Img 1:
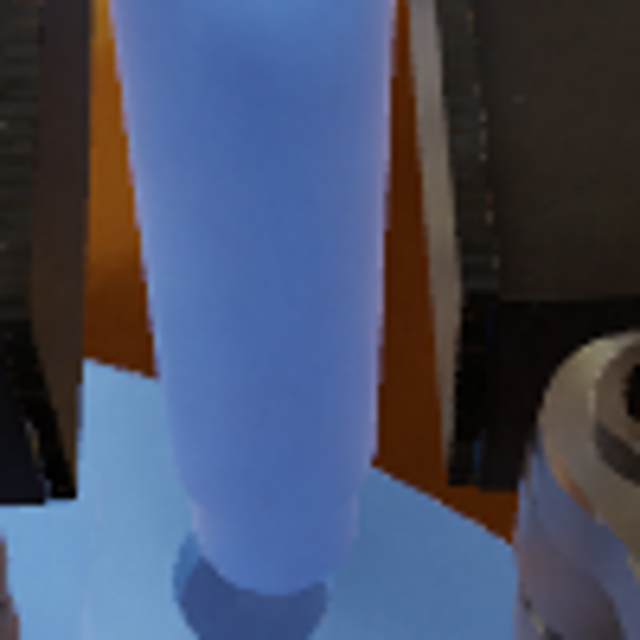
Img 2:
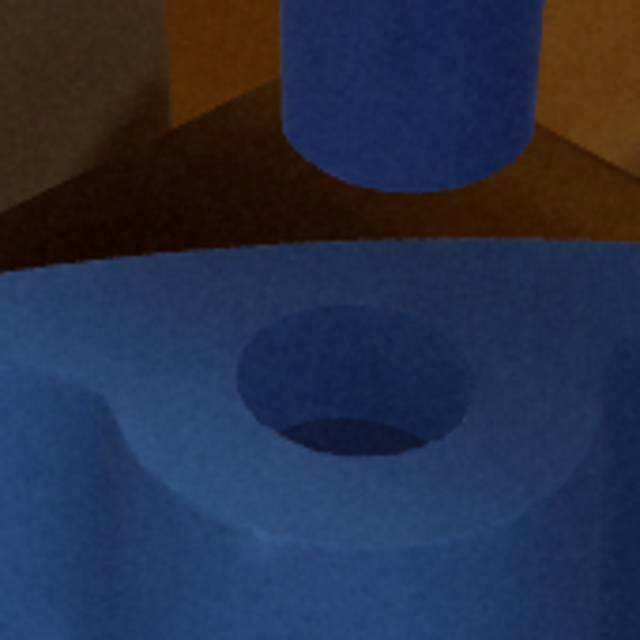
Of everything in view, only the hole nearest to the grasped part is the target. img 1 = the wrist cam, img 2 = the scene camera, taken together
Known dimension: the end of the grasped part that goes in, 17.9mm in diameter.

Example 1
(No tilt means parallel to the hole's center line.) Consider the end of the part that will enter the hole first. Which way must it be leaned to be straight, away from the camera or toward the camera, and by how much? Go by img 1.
Away from the camera, 4°

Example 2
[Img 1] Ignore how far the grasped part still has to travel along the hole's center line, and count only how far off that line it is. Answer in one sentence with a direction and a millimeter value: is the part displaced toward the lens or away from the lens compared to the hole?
It is displaced 0.6 mm toward the lens.

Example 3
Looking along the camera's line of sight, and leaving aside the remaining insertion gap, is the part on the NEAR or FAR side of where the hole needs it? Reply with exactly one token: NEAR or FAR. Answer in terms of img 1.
NEAR

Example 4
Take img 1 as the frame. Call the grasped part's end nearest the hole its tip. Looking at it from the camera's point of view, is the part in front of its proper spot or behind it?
front

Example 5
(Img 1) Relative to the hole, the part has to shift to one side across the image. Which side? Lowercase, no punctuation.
left

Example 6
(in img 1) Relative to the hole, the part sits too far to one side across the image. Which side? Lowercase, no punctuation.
right

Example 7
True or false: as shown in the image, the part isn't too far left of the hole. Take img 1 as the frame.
True
